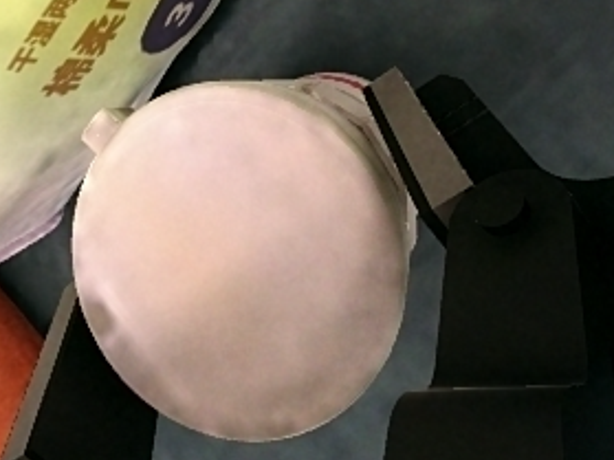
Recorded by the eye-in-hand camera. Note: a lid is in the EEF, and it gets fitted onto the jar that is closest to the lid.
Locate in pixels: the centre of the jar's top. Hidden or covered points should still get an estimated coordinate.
(278, 211)
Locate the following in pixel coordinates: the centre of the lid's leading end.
(248, 235)
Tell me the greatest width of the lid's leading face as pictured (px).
323 px
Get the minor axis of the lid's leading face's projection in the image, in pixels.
291 px
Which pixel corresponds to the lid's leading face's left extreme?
(110, 217)
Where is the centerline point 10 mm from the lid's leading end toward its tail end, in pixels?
(229, 252)
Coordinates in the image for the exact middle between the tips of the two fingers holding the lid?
(255, 222)
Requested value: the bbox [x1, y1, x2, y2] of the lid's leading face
[110, 80, 409, 397]
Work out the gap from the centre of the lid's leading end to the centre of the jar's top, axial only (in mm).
18 mm
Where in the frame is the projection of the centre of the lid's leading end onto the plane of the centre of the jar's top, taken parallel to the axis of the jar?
(284, 203)
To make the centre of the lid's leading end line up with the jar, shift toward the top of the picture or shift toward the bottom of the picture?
Down
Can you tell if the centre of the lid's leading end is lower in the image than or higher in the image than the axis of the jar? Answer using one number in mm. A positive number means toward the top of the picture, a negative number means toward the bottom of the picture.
+2
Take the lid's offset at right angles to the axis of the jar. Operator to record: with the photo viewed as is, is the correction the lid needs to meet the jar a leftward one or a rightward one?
Leftward
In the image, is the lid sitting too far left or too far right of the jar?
Right
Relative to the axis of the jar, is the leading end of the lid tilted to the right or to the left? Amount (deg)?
Left, 6 deg
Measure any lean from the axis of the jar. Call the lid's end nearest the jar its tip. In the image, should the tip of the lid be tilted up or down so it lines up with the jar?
up
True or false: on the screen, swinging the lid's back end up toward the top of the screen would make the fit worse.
True
